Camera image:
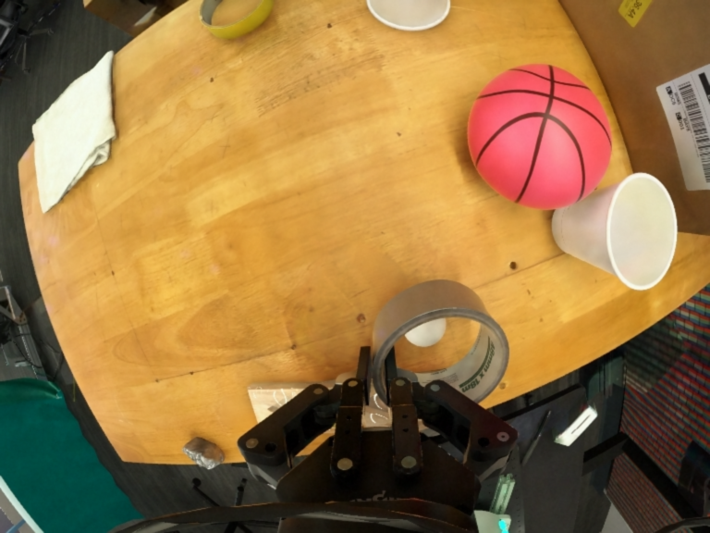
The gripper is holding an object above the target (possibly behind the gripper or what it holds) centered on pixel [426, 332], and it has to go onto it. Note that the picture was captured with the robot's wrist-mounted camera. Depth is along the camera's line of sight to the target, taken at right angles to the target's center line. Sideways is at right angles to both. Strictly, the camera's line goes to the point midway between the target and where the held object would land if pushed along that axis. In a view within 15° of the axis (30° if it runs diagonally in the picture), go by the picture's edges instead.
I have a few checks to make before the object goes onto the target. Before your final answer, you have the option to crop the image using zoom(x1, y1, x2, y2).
zoom(330, 200, 530, 400)
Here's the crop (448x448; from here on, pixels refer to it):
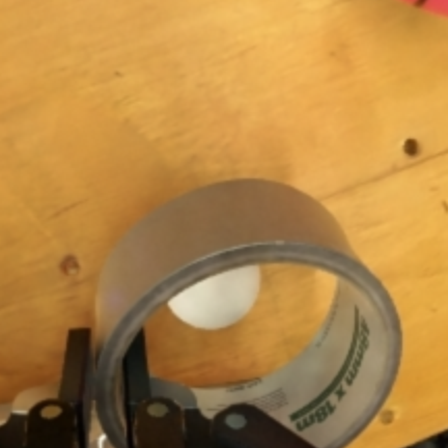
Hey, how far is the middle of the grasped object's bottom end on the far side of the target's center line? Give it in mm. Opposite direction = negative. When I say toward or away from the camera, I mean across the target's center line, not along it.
-5.5
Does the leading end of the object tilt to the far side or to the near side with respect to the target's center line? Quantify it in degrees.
10° to the near side
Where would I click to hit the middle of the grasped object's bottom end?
(229, 301)
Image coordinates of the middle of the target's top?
(217, 296)
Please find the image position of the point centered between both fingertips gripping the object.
(106, 355)
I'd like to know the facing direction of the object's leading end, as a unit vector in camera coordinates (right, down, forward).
[0.04, -0.32, 0.95]
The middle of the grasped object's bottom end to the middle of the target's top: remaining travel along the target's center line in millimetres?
21.5 mm
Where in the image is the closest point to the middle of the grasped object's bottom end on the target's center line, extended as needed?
(225, 318)
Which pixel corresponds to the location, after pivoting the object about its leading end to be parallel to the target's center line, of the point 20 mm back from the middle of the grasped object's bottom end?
(238, 323)
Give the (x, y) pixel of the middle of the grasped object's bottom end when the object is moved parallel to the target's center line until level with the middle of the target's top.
(220, 280)
